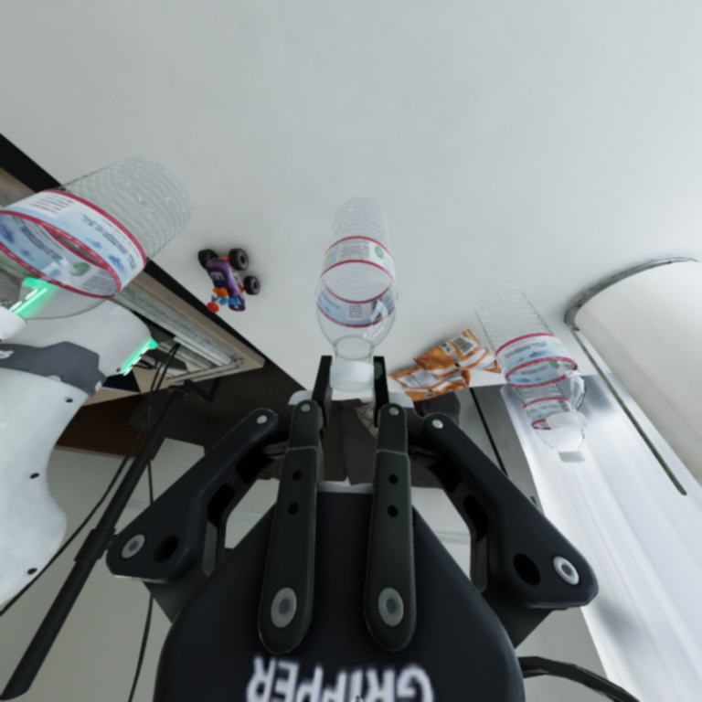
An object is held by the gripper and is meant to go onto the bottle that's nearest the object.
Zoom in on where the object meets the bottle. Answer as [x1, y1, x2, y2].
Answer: [300, 310, 400, 410]
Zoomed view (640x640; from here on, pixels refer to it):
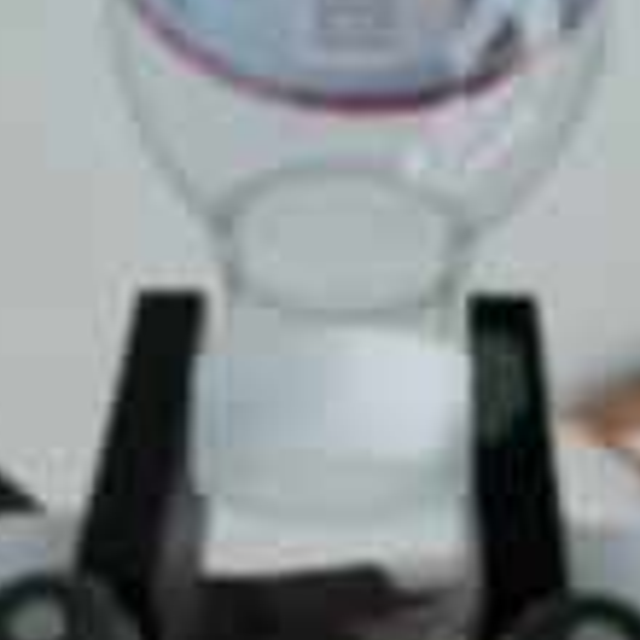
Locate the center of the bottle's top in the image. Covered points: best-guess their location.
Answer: (337, 335)
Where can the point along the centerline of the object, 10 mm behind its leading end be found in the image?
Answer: (332, 476)
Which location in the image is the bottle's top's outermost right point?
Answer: (453, 341)
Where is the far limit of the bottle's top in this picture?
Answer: (334, 393)
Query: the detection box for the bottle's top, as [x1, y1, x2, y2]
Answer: [222, 269, 452, 393]
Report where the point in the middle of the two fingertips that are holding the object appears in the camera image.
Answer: (339, 375)
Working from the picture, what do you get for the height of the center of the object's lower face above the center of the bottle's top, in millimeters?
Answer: 3.3 mm
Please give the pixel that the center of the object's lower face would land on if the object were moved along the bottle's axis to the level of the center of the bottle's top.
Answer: (337, 348)
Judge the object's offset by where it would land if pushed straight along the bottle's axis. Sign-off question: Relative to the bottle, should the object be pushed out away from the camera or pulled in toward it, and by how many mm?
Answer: In toward the camera, 2.3 mm
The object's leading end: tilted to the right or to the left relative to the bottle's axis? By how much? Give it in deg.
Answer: Left, 1°
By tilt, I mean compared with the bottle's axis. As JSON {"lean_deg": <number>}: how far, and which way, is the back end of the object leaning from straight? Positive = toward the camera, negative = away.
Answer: {"lean_deg": -11}
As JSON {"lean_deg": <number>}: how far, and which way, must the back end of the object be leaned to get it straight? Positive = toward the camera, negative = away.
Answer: {"lean_deg": 11}
